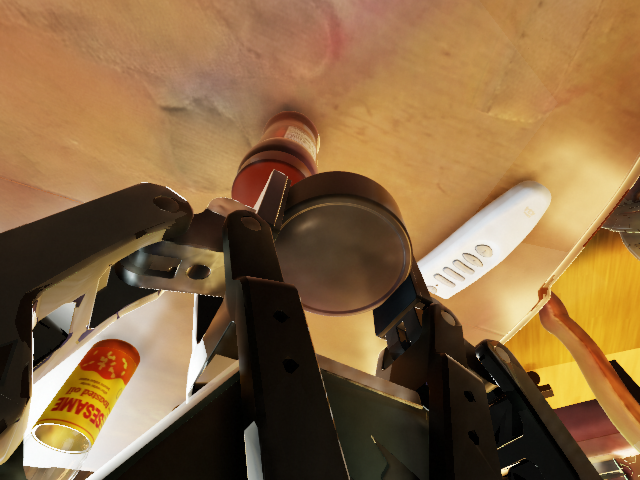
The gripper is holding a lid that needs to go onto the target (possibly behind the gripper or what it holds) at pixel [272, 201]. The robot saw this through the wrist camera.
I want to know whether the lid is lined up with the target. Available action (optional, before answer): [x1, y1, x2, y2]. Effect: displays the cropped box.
[230, 70, 540, 380]
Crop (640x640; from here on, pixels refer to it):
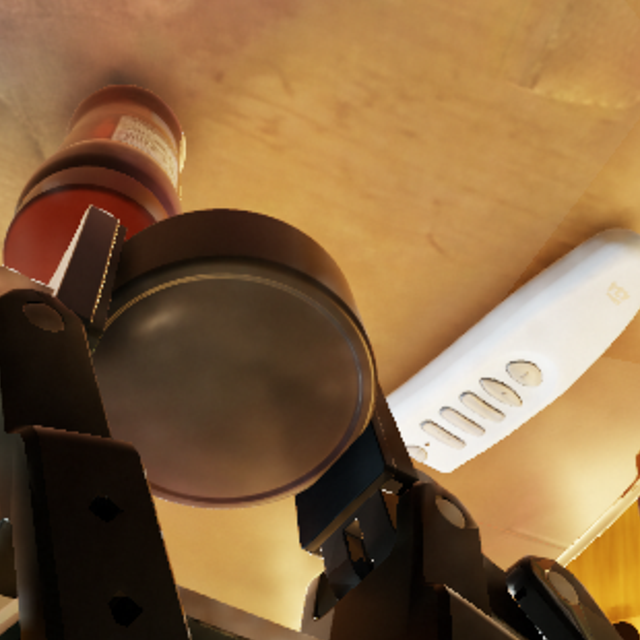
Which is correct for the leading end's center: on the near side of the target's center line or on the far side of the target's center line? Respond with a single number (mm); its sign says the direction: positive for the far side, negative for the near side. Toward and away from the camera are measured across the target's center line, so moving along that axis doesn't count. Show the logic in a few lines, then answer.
Leading end at (218, 337), target at (87, 271)
Gap along the axis ≈ 38.3 mm
Pushed straight on, it lands at (212, 250)
Its miss has a component of 37.0 px to the near side
Scale that way ≈ 3.9 px/mm
Offset = 37.0 / 3.9 = 9.5 mm
So: -9.5
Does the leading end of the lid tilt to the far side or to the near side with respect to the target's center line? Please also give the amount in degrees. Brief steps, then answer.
If it were straight, the lid would be seen about 32° from end-on
It's seen about 33° from end-on
Its rear end leans 33 - 32 = 1° to the far side, so its leading end points to the near side
So: 1° to the near side
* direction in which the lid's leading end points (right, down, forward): [0.03, -0.55, 0.83]
